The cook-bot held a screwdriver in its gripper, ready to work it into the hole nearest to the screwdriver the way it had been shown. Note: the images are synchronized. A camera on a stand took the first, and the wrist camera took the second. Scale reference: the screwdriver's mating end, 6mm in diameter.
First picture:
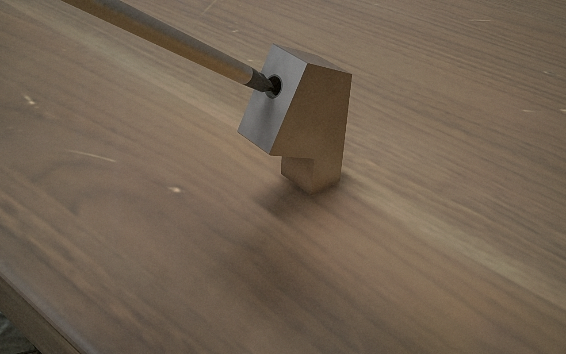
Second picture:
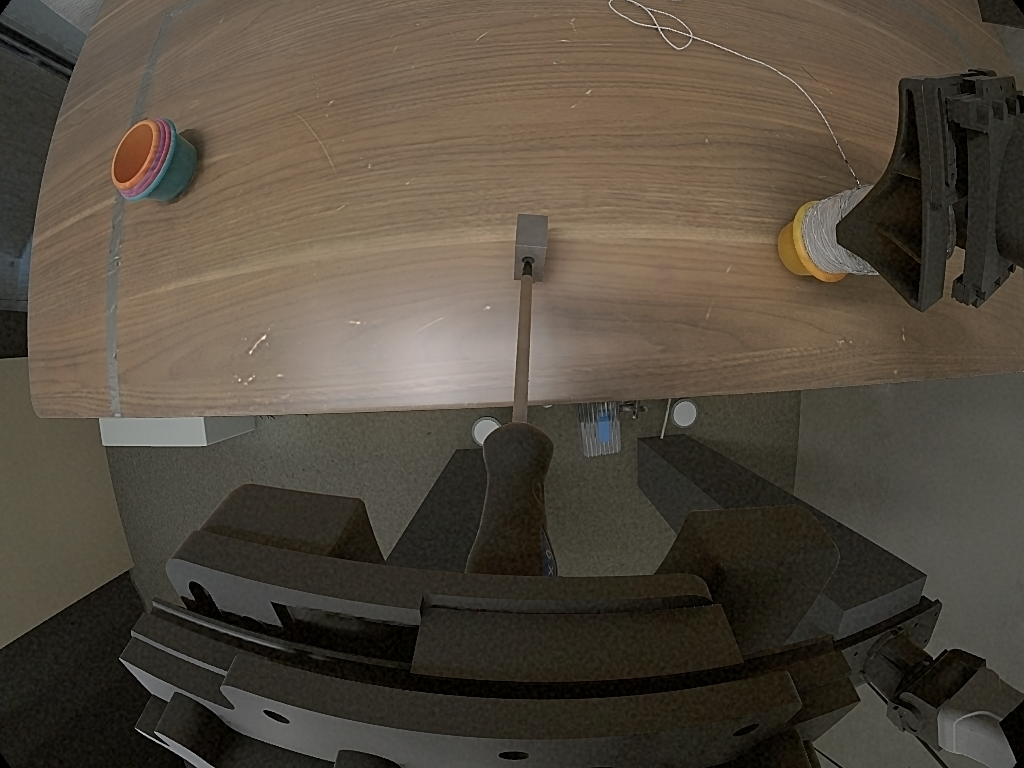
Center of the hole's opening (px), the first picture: x=273, y=86
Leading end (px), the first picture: x=271, y=87
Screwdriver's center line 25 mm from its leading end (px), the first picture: x=221, y=63
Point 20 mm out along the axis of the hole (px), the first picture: x=229, y=77
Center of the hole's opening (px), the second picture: x=528, y=260
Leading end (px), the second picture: x=527, y=261
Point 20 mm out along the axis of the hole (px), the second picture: x=526, y=290
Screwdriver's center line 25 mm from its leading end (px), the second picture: x=525, y=293
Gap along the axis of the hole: 0.2 mm
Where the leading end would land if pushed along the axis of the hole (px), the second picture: x=527, y=261
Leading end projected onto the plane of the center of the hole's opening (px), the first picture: x=272, y=87
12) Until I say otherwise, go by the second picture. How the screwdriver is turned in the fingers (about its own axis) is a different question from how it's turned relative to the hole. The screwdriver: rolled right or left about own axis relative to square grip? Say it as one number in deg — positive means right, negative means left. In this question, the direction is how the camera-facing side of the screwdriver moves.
+10
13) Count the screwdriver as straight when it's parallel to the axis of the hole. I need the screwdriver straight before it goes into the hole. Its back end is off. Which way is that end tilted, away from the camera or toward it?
Toward the camera.
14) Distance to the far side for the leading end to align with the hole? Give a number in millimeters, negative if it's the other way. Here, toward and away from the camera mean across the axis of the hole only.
-0.6
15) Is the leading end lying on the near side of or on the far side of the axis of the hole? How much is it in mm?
0.6 mm to the far side
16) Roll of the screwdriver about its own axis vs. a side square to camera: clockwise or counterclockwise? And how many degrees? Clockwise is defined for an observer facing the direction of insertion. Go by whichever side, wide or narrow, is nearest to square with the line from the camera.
Unclear from this view: somewhere between 27° clockwise and 9° counterclockwise. I'd look again from closer, or from another side.
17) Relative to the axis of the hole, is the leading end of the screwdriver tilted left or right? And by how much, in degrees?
0°
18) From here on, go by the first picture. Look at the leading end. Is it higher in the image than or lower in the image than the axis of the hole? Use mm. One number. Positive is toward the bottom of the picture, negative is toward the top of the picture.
+0.5
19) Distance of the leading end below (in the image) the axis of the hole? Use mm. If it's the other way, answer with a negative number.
+0.5
